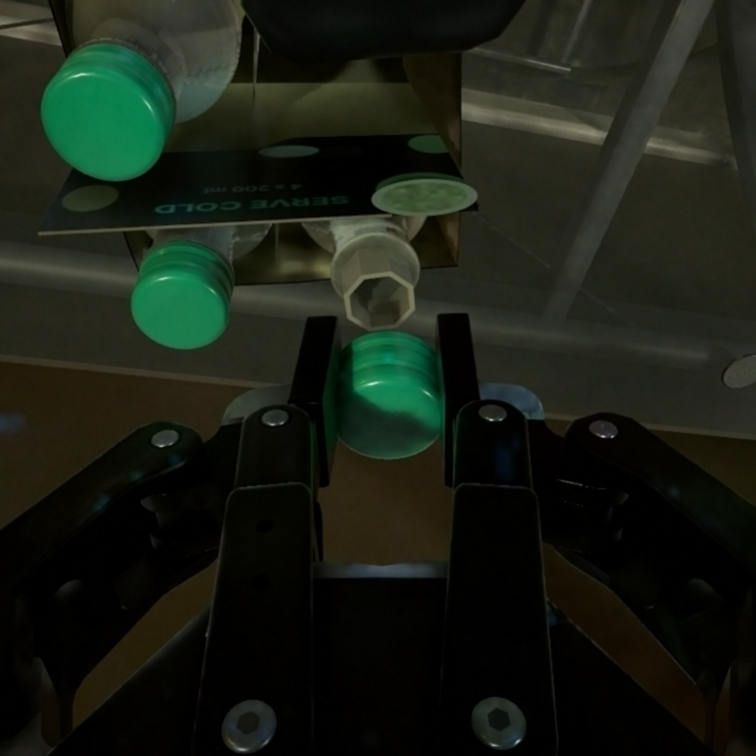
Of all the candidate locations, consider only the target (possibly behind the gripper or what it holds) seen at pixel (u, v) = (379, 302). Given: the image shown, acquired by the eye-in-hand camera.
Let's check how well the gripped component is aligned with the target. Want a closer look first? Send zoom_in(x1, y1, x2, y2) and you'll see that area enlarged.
zoom_in(240, 150, 540, 450)
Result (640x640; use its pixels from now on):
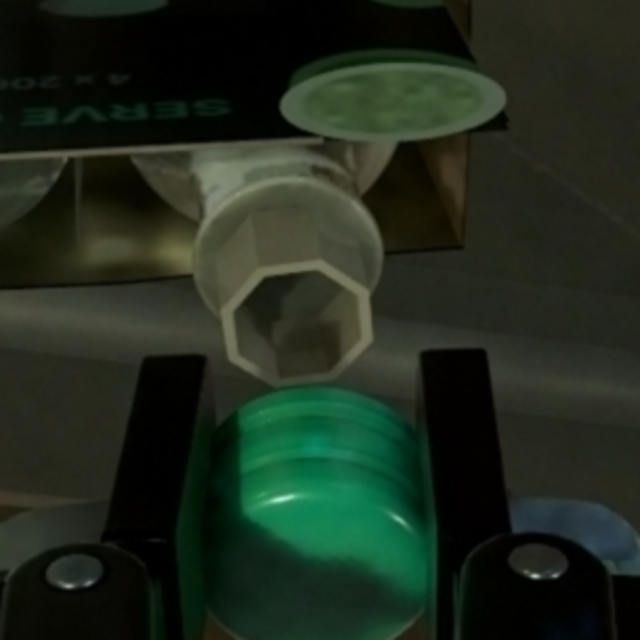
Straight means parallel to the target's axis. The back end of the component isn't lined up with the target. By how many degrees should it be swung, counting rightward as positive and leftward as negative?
+6°
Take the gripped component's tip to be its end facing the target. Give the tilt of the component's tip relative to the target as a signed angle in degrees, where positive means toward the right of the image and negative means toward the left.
+6°
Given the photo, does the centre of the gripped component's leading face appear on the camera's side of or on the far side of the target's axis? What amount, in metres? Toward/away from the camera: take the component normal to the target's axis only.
camera's side, 0.0031 m
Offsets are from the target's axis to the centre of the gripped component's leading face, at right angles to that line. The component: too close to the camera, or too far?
Too close
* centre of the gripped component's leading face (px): (314, 476)
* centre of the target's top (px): (297, 325)
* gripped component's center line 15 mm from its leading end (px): (314, 572)
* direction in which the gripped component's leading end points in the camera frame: [0.01, -0.66, 0.75]
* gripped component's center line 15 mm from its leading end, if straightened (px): (329, 572)
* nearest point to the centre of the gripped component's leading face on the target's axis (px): (324, 495)
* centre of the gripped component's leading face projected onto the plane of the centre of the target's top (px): (289, 306)
